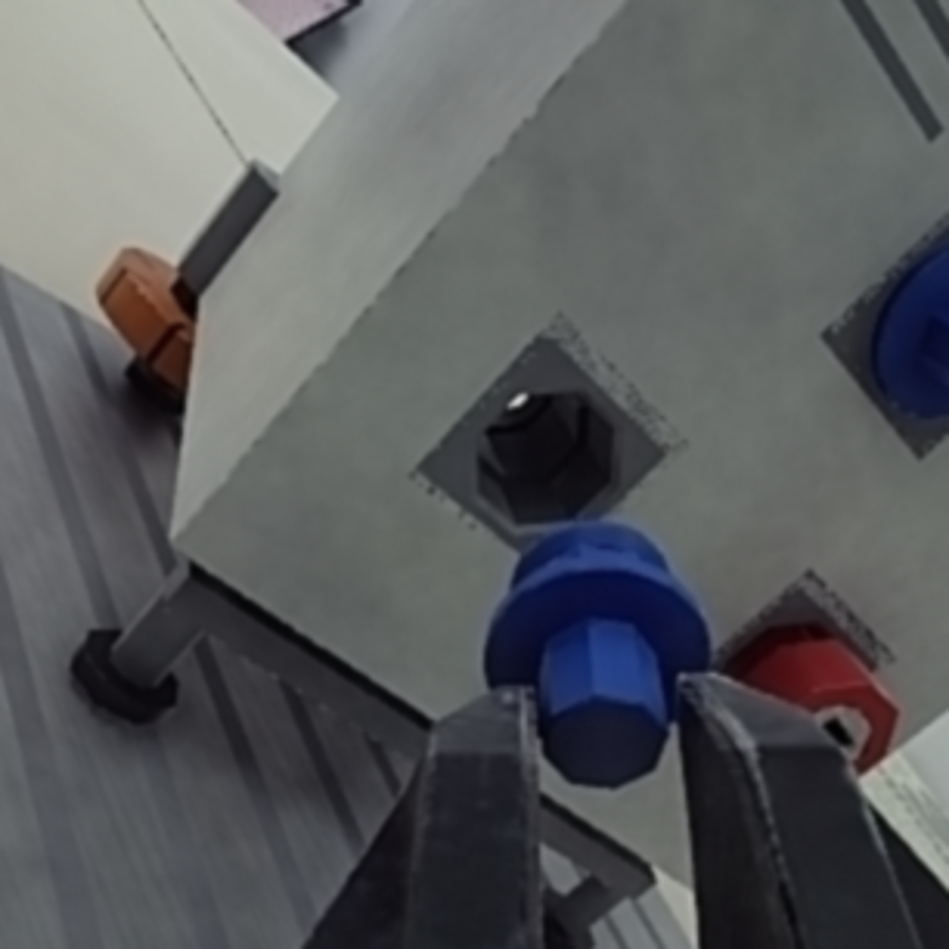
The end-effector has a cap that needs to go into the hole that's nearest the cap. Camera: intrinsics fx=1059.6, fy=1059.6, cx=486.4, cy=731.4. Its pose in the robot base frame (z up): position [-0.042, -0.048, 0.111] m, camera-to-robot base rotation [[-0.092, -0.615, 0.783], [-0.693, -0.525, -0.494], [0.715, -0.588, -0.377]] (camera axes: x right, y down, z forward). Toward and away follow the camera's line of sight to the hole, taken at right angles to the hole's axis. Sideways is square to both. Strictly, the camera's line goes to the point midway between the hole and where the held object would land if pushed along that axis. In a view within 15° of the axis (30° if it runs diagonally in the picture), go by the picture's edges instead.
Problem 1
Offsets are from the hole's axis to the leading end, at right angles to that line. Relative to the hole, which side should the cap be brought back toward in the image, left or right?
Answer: Right
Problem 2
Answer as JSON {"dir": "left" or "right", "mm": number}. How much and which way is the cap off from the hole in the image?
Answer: {"dir": "left", "mm": 2.3}
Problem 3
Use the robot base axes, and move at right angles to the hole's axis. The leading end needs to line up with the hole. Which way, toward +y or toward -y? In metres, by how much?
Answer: 0.0015 m -y
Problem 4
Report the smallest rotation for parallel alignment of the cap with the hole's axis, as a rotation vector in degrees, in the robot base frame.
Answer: [0, 9, 6]
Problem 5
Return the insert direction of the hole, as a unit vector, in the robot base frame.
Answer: [1.00, 0.05, -0.06]
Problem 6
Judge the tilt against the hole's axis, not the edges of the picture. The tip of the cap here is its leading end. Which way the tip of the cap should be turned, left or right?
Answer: It should be turned to the left.
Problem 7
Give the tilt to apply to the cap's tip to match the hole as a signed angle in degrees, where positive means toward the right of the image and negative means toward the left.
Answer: -11°
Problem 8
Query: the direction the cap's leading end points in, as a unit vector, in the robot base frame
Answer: [0.99, -0.06, 0.10]
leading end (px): (589, 583)
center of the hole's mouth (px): (548, 463)
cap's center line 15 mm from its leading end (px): (596, 662)
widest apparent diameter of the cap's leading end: 153 px
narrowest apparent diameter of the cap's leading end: 130 px
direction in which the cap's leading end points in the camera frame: [0.02, -0.64, 0.77]
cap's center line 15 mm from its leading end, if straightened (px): (626, 657)
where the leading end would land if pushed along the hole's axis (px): (530, 466)
